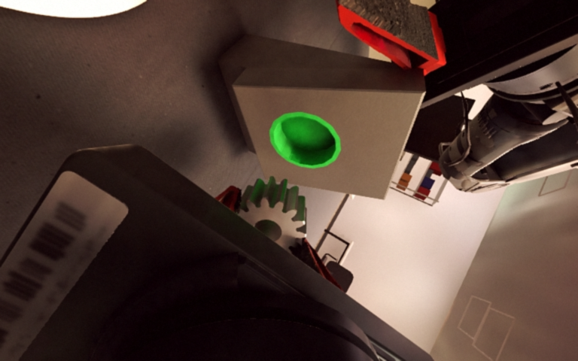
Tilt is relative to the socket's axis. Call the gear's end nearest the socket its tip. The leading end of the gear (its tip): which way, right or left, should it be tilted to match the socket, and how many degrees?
Right, 5°
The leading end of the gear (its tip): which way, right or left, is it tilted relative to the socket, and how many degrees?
Left, 5°
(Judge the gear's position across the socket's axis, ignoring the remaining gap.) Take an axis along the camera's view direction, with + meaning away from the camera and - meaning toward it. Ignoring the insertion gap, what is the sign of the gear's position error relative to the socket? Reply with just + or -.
+
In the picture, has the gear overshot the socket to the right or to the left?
It has overshot to the left.
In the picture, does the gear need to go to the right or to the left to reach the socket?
It needs to go to the right.
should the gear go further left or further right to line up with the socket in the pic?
further right
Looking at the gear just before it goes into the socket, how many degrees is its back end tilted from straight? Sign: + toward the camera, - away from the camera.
+29°
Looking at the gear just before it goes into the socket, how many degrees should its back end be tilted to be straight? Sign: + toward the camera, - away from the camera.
-29°
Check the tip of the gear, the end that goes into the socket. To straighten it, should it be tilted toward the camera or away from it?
Toward the camera
